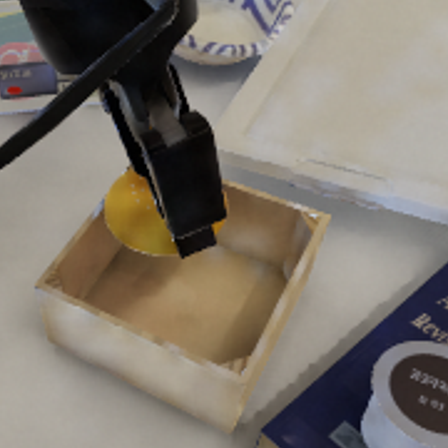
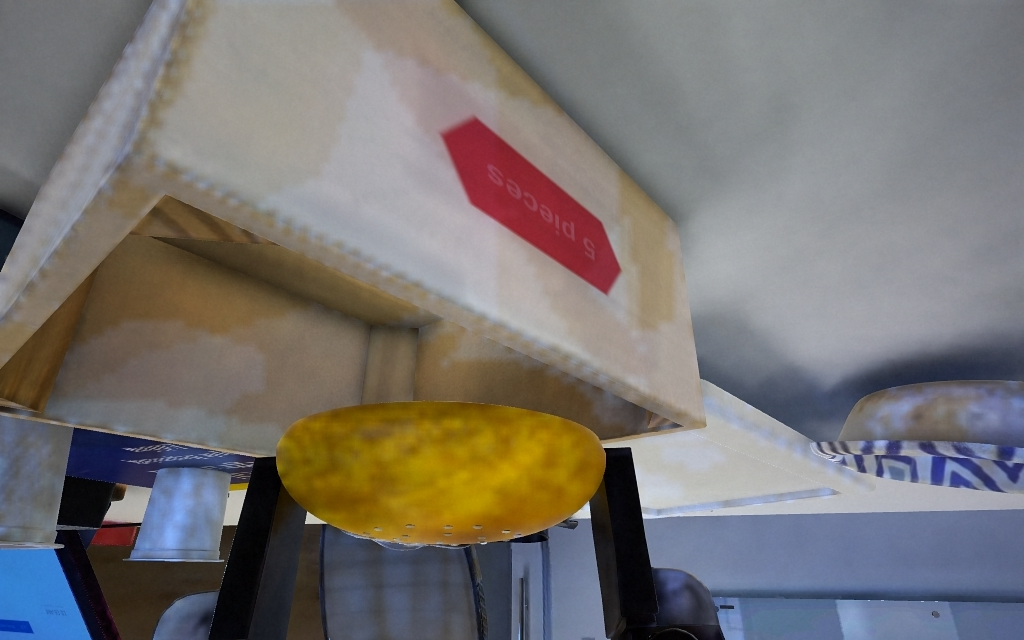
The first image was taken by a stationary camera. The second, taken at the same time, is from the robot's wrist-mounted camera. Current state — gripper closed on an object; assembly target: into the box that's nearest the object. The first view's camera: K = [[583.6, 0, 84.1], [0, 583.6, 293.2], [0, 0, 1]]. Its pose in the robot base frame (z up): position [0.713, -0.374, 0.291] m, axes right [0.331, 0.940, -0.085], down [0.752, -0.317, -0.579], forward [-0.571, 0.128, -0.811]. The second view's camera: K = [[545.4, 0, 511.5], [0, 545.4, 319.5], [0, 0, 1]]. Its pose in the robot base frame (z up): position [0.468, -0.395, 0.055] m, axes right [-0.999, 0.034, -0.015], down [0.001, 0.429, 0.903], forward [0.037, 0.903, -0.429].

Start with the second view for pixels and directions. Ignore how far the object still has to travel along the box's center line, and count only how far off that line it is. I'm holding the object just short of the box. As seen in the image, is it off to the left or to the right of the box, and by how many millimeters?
To the right, 26.1 mm
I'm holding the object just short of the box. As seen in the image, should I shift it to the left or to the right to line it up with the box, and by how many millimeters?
To the left, 26.1 mm
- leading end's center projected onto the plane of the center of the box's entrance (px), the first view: x=164, y=219
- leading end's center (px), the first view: x=164, y=211
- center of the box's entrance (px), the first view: x=184, y=250
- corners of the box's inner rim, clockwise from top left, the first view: x=142, y=156, x=322, y=217, x=241, y=376, x=42, y=284
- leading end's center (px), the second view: x=447, y=443
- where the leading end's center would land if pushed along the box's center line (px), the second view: x=448, y=414
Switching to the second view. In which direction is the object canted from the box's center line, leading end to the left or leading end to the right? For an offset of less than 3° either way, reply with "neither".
neither
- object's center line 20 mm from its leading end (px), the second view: x=442, y=533
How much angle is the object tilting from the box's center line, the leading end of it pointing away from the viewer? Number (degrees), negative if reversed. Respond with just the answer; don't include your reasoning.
1.0
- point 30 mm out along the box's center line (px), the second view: x=319, y=546
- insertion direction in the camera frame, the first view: [0.08, 0.58, 0.81]
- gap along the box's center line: 7.1 mm
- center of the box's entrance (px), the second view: x=339, y=415
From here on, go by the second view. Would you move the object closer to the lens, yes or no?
No
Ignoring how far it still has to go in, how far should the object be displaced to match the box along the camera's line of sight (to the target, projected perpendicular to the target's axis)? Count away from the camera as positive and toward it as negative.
+8.0 mm
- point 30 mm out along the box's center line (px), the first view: x=187, y=215
